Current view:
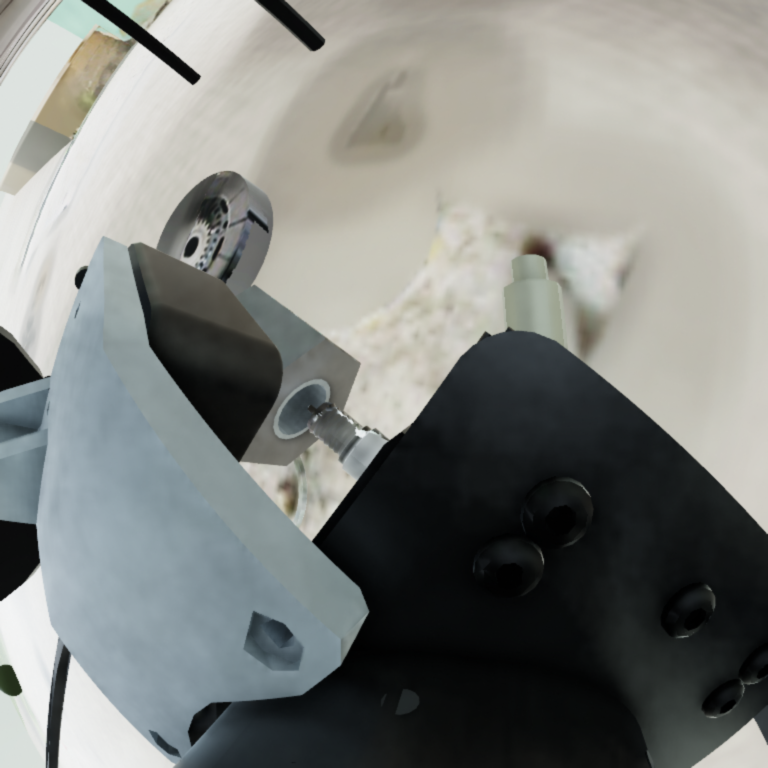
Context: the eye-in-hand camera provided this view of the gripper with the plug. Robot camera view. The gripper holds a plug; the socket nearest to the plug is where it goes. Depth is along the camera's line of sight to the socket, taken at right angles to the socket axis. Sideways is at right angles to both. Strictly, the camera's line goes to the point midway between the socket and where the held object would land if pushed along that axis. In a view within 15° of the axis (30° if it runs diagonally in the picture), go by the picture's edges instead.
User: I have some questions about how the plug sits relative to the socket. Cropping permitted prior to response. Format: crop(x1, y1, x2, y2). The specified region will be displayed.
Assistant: crop(210, 310, 380, 480)
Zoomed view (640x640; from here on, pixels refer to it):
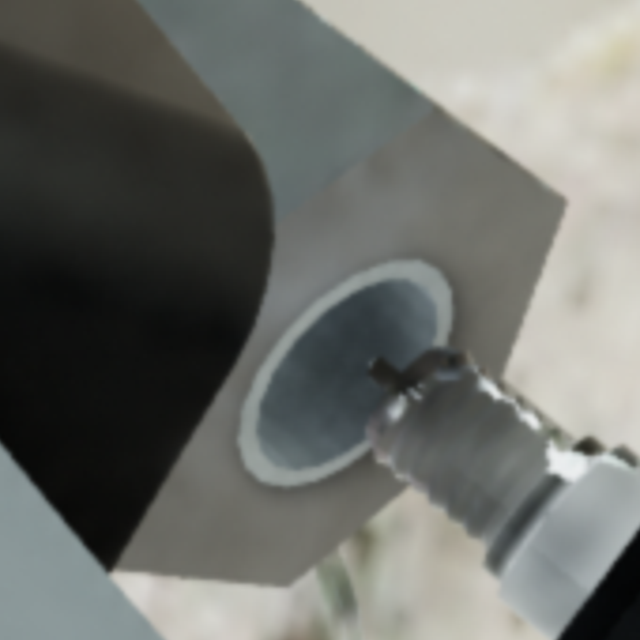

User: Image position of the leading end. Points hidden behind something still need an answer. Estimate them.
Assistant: (370, 362)

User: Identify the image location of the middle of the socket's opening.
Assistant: (350, 377)

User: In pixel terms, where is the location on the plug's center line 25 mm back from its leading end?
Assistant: (572, 530)

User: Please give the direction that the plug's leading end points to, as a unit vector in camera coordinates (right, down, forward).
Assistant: [-0.78, -0.60, 0.18]

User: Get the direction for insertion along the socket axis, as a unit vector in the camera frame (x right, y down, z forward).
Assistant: [-0.73, -0.55, 0.41]

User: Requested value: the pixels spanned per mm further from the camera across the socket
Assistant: 5.5

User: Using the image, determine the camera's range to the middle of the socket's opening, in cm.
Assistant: 13.7 cm

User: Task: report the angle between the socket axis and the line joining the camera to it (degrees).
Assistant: 58.9°

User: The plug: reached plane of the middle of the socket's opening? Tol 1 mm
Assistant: yes

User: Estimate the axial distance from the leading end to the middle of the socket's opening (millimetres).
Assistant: 0 mm

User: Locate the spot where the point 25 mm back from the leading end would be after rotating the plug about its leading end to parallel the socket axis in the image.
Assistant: (555, 527)

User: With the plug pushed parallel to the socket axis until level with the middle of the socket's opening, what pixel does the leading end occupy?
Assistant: (369, 361)

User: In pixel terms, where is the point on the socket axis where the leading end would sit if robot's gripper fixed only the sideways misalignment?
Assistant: (351, 378)

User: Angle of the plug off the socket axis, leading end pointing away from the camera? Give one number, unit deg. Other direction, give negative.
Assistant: -13.7

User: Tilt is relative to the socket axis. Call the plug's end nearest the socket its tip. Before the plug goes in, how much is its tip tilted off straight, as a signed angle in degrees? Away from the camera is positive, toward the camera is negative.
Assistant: -13.7°

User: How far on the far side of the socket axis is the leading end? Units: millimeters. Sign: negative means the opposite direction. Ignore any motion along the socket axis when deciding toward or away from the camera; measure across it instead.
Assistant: 1

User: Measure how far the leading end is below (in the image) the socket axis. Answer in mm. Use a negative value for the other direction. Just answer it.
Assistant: -2
